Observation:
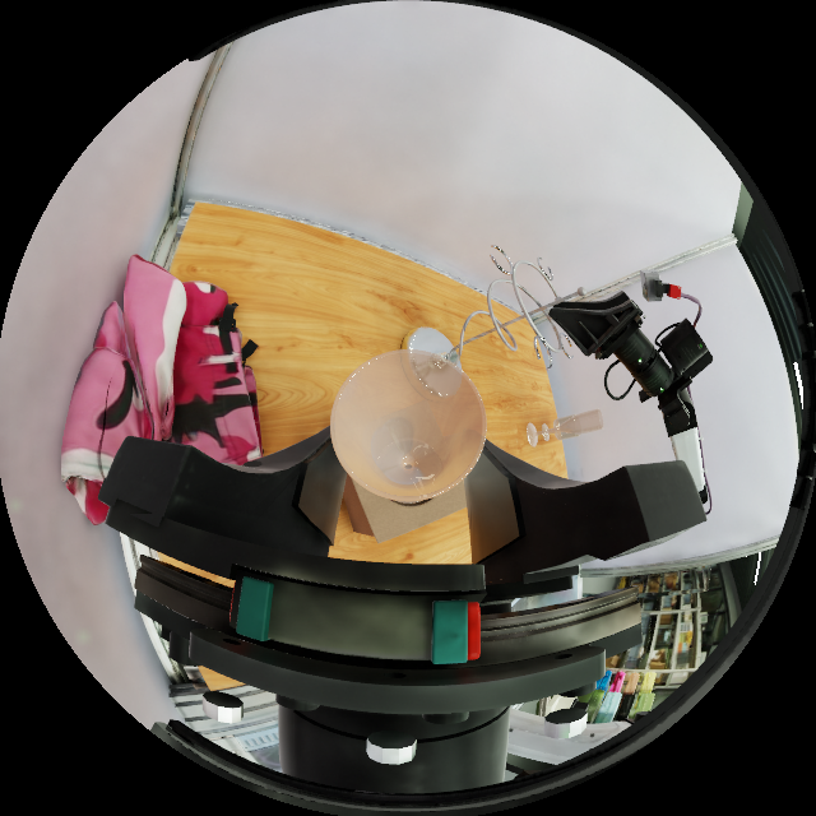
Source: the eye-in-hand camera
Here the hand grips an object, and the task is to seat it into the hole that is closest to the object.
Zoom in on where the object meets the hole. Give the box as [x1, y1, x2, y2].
[350, 400, 480, 530]
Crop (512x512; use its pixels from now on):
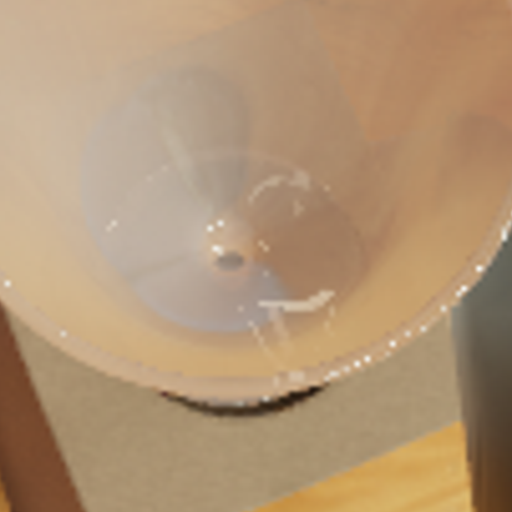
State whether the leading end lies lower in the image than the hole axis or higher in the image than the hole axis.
Higher
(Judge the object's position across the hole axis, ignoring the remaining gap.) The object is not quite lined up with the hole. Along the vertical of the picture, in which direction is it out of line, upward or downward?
Upward
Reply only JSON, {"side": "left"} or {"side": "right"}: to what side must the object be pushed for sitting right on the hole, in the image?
{"side": "right"}
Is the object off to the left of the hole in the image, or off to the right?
It's off to the left.
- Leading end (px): [230, 275]
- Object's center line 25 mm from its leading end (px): [230, 267]
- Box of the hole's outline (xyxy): [105, 158, 370, 417]
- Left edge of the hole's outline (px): [105, 286]
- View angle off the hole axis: 3.9°
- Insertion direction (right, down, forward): [0.00, 0.29, 0.96]
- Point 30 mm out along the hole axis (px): [240, 279]
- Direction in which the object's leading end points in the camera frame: [0.00, 0.30, 0.96]
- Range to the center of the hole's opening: 30.4 cm
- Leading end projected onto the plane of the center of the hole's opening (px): [230, 276]
